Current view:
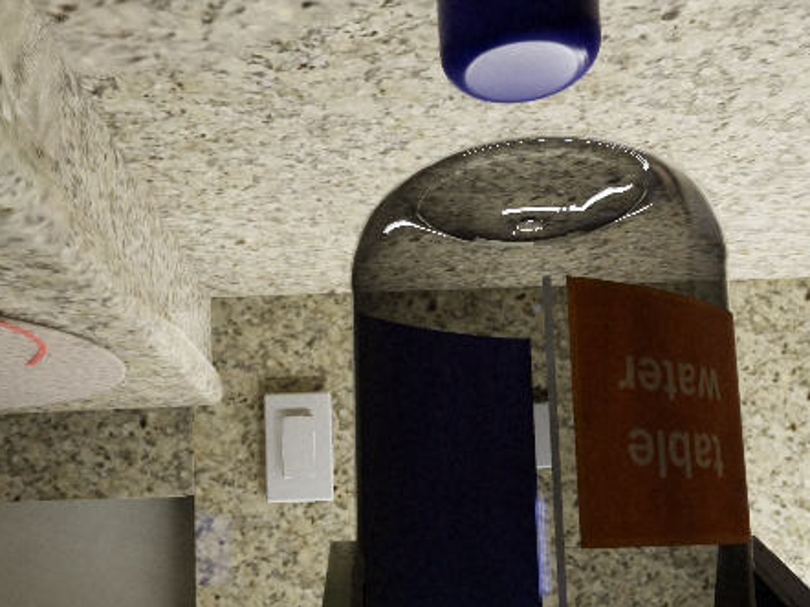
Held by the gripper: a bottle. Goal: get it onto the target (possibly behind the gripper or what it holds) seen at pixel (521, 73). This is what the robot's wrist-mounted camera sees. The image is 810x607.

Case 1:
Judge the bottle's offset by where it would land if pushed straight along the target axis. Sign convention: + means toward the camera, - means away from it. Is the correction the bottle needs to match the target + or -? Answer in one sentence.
The correction is +.
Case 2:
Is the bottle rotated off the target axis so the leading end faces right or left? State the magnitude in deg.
Right, 1°
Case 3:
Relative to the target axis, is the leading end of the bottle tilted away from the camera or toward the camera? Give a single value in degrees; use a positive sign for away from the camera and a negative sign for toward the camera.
0
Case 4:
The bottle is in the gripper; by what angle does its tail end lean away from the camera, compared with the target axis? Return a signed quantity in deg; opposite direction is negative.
0
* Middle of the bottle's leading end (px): [529, 195]
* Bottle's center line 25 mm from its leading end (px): [534, 321]
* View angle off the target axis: 61°
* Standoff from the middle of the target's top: 22.8 mm
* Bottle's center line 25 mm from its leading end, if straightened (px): [537, 321]
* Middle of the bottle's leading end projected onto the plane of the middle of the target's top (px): [521, 84]
